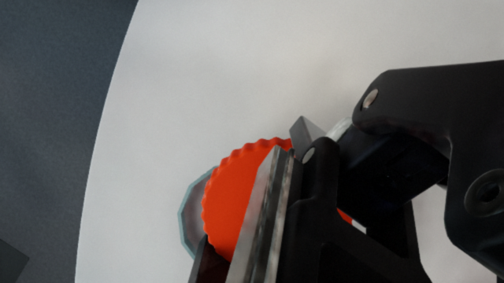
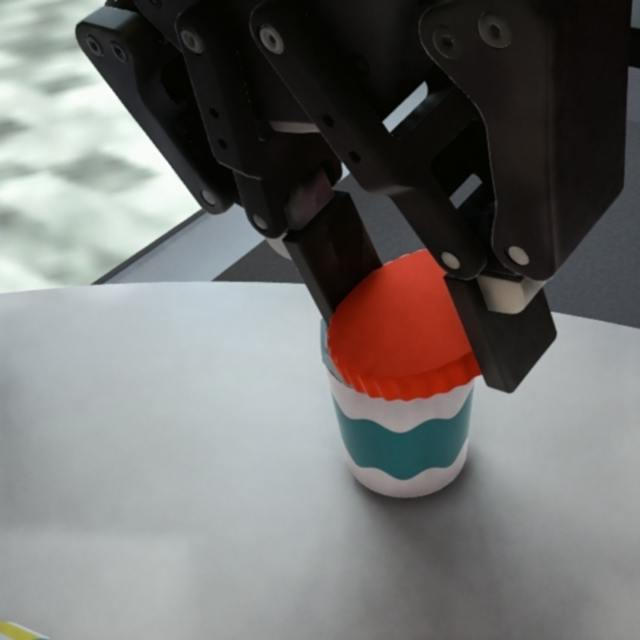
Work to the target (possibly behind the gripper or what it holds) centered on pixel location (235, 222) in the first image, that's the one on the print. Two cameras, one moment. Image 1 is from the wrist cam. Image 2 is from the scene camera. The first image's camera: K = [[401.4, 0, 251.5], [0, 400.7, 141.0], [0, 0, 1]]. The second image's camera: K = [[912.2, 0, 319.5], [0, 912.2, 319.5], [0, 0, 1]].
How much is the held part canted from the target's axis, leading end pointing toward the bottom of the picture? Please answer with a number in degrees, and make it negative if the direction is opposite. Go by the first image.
-17
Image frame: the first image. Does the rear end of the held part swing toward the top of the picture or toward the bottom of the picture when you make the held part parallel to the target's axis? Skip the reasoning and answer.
up
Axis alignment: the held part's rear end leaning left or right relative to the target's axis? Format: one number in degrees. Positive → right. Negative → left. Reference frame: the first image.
1
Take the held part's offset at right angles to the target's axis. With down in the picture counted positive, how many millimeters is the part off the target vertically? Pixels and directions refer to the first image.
-9 mm
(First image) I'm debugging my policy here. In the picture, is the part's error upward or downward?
Upward
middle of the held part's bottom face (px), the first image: (276, 205)
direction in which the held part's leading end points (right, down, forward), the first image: [0.03, -0.33, 0.94]
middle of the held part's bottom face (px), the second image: (428, 329)
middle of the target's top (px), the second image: (398, 327)
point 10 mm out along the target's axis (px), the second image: (396, 299)
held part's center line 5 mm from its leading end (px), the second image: (422, 315)
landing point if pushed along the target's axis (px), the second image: (429, 364)
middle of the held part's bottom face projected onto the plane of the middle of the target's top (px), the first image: (276, 199)
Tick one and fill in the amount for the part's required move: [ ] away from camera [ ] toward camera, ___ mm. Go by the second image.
Away from camera, 16 mm
